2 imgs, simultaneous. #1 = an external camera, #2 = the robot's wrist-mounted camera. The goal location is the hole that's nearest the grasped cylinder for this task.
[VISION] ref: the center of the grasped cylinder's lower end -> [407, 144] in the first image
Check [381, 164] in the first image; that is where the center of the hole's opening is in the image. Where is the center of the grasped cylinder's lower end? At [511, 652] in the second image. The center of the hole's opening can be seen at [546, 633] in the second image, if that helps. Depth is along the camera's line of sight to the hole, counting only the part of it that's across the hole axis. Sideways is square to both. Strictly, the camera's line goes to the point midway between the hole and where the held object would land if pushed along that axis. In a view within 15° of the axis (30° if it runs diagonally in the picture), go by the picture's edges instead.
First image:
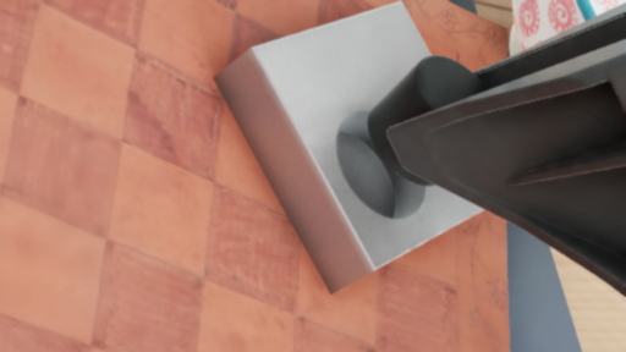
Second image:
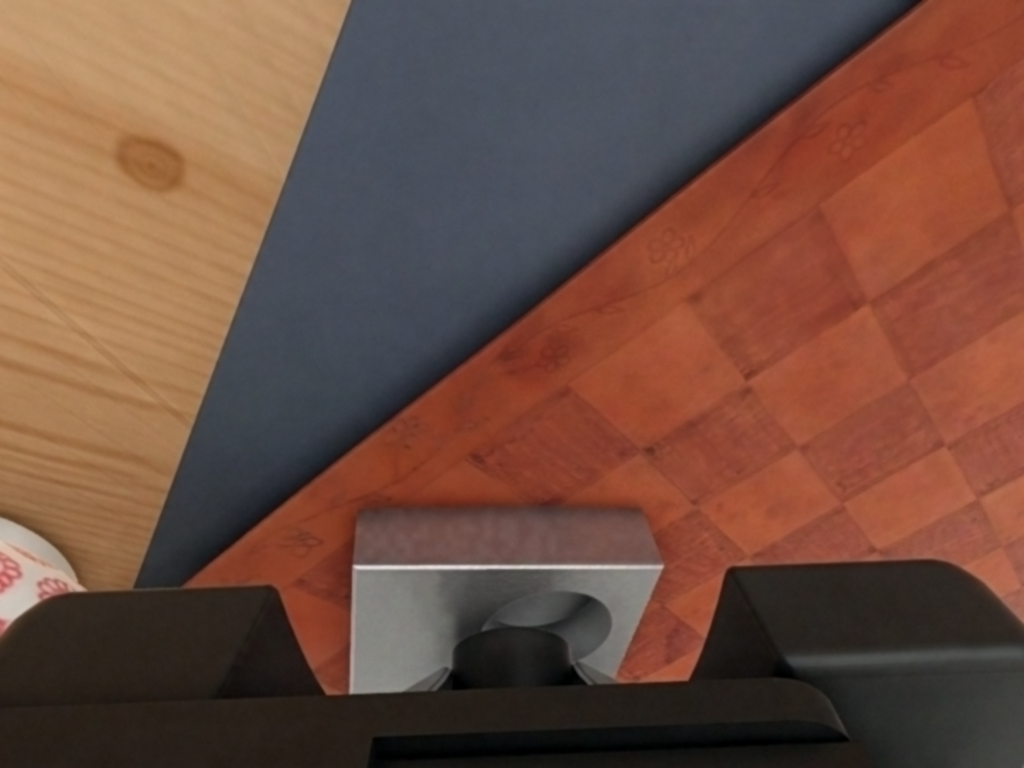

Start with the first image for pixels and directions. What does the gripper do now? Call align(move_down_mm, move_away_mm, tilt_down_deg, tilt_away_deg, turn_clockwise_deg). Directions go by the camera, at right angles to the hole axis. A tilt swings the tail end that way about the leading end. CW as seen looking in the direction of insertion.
align(0.8, -9.3, 9, -4, 0)
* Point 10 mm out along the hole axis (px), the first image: [405, 149]
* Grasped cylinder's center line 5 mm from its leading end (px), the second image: [512, 673]
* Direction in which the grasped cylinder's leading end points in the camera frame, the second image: [-0.04, -0.70, 0.71]
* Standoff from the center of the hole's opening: 4.0 mm
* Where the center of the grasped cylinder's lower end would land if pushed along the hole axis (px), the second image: [509, 637]
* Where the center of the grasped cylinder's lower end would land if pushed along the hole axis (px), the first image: [397, 150]
